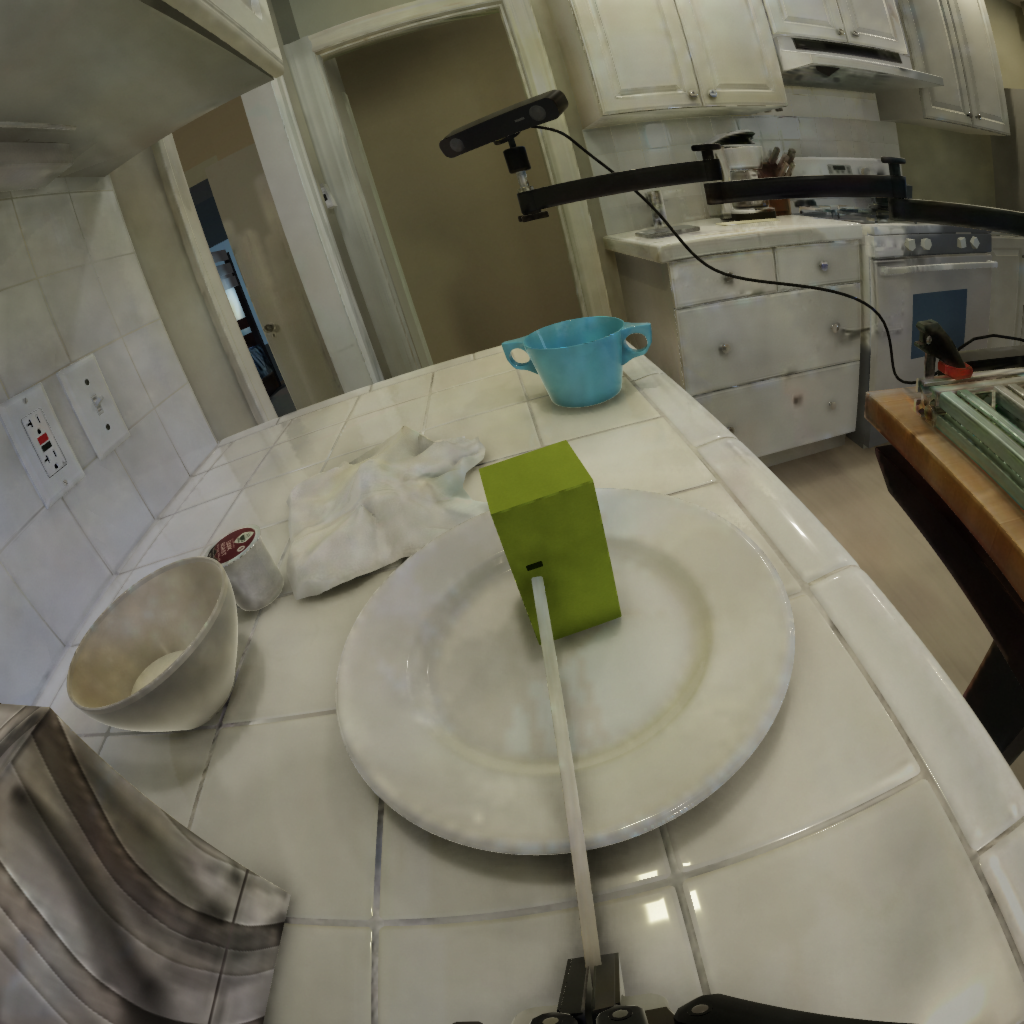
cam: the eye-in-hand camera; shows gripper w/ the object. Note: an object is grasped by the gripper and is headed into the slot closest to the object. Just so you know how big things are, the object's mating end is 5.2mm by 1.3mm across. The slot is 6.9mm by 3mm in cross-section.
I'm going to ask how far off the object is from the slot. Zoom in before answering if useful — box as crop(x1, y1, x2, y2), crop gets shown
crop(500, 550, 600, 650)
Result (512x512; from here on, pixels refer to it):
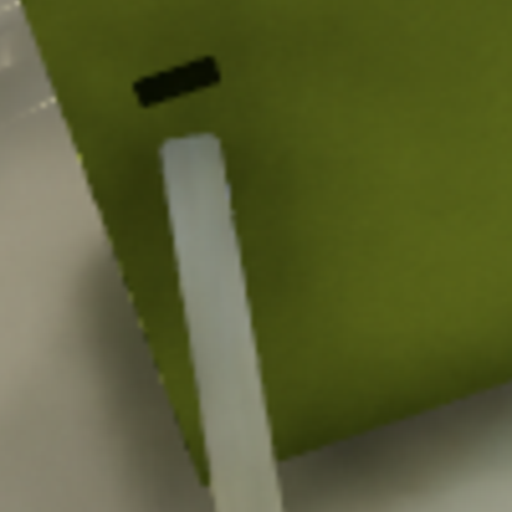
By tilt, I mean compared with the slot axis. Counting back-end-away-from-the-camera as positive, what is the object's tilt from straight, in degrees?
14 degrees
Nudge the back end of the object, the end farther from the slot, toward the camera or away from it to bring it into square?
Toward the camera
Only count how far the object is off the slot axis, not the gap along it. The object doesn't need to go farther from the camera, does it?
No, it doesn't.
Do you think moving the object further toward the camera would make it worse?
No
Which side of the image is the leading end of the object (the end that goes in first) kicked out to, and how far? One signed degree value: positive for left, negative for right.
-9°
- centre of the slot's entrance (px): (177, 82)
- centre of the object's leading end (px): (189, 141)
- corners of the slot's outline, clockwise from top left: (131, 82), (213, 54), (222, 82), (140, 109)
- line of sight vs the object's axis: 55 deg
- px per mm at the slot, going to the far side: 9.6
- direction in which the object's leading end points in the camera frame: [-0.09, -0.73, 0.68]
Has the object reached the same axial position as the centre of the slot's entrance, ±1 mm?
no
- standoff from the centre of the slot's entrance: 4 mm
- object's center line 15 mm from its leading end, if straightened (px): (230, 262)
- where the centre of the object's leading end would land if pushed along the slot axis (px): (178, 111)
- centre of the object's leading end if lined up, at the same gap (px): (187, 112)
